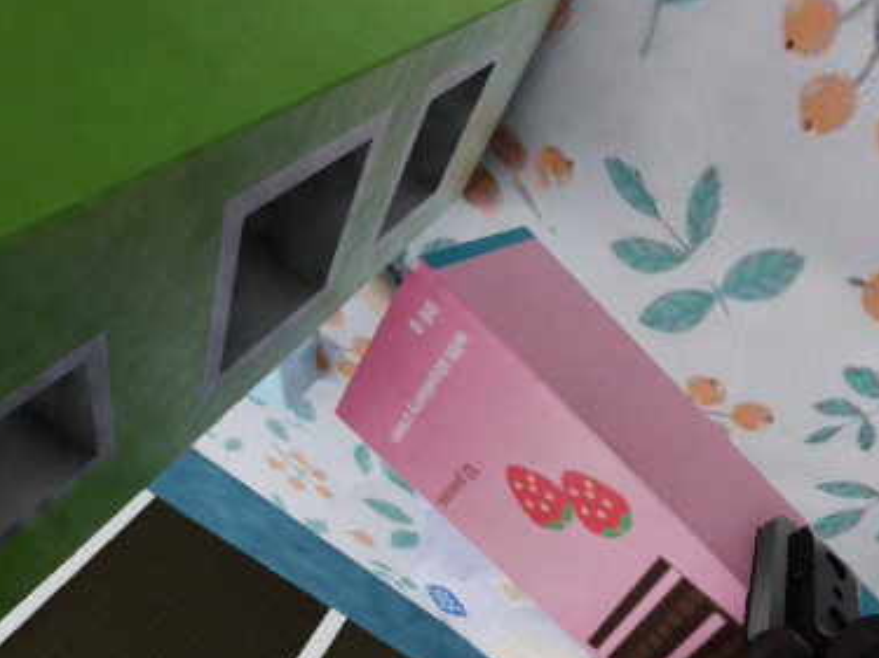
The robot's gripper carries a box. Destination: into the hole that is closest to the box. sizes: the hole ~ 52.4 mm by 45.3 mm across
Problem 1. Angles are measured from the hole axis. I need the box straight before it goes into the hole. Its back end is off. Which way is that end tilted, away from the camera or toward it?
Toward the camera.

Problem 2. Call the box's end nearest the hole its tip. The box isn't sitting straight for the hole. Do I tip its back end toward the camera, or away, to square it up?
Away

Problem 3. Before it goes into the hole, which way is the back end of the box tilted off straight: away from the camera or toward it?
The back end is tilted 12° toward the camera.

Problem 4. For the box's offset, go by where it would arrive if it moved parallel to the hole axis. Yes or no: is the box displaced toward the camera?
Yes

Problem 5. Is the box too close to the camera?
Yes.

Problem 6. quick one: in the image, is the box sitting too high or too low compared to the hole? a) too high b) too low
a

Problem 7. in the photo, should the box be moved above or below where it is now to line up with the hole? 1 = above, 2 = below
2

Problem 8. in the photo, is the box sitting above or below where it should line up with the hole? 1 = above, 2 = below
1

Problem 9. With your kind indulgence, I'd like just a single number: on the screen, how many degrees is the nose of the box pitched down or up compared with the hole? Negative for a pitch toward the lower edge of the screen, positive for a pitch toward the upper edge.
+9°

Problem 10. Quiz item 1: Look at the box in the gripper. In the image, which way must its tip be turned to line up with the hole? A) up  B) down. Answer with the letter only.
B

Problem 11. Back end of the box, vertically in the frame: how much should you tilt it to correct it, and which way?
9°, up
